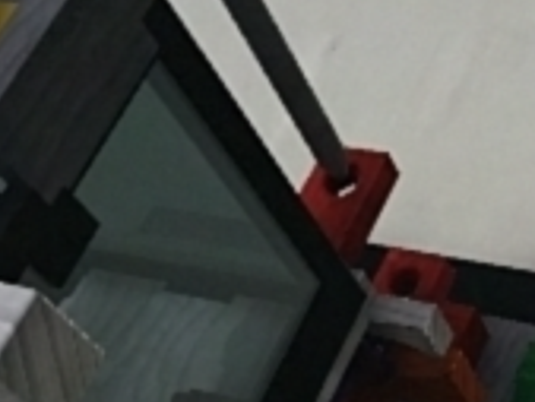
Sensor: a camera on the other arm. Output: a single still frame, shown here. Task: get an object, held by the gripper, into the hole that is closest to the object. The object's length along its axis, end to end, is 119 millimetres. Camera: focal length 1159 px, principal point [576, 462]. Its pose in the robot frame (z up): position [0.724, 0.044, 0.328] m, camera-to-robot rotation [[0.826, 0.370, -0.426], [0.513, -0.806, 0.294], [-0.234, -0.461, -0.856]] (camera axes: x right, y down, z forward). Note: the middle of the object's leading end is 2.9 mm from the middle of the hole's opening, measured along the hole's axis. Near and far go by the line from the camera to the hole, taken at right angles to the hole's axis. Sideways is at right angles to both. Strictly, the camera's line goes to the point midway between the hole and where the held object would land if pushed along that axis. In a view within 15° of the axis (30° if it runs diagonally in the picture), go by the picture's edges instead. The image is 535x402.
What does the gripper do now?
Move the object 1.1 mm to the left and 2.2 mm further from the camera. Then slide it straight in.

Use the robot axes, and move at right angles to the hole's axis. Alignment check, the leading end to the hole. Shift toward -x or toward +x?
-x

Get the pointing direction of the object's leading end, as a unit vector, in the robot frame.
[-0.01, -0.02, -1.00]

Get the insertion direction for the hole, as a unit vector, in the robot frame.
[0.00, 0.00, -1.00]

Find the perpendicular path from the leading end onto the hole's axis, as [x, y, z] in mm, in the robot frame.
[-2.4, 0.1, 0.0]

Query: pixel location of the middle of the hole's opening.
[339, 179]

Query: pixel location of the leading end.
[342, 174]

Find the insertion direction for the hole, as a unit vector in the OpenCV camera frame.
[0.23, 0.46, 0.86]

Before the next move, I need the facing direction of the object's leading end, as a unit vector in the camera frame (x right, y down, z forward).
[0.22, 0.47, 0.86]

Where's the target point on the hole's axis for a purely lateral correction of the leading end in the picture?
[335, 172]

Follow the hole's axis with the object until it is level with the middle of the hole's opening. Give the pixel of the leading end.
[346, 182]
